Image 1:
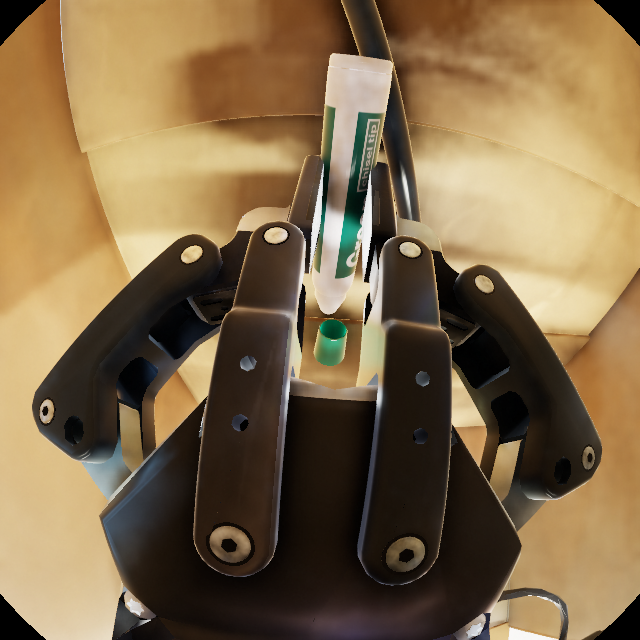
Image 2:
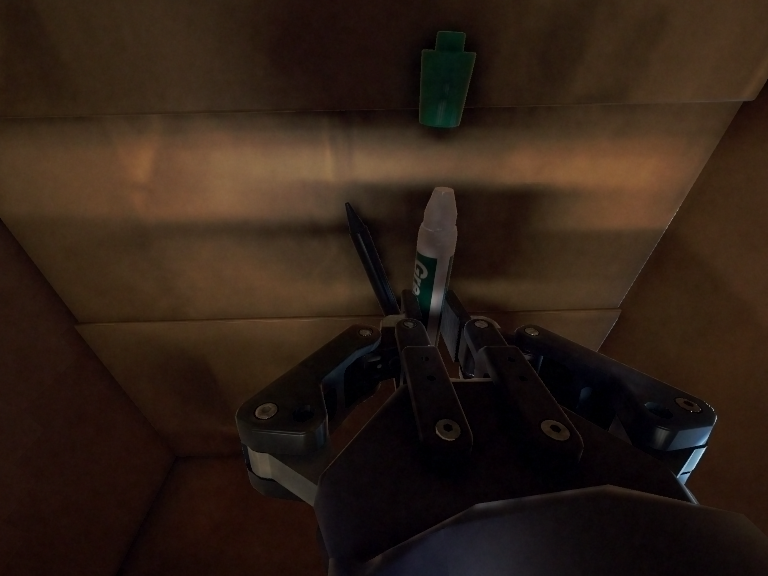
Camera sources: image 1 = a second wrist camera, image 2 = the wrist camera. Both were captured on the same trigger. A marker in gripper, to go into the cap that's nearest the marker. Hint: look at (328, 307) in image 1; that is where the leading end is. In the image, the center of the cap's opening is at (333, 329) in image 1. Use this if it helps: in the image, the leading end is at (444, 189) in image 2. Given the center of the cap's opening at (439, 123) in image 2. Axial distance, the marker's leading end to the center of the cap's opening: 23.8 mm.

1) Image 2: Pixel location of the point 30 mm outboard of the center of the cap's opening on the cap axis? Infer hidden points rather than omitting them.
(428, 195)
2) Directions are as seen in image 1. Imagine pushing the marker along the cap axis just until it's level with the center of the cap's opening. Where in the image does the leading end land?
(324, 339)
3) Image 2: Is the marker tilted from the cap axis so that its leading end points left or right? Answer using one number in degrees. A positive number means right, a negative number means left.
-1
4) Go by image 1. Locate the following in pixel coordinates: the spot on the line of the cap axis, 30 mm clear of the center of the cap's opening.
(339, 288)
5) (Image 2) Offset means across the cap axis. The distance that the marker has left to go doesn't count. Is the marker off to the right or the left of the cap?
It's off to the right.
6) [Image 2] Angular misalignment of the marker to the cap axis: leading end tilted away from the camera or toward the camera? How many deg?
away, 6 deg
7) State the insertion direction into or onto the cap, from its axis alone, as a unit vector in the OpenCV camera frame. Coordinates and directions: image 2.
[0.05, -0.78, -0.62]
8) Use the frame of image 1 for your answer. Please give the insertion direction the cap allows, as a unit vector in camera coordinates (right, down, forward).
[-0.08, 0.69, 0.72]
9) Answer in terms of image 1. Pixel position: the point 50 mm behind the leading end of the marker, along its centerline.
(340, 220)
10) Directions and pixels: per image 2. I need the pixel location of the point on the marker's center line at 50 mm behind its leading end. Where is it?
(430, 287)
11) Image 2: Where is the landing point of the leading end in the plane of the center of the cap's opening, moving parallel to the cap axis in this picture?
(454, 127)
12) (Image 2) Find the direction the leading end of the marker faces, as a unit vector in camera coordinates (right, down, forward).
[0.04, -0.84, -0.53]
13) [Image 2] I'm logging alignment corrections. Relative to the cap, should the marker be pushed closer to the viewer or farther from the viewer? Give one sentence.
It should be pushed farther from the viewer.
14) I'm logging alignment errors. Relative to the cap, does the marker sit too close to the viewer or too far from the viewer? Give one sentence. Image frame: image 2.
It sits too close to the viewer.
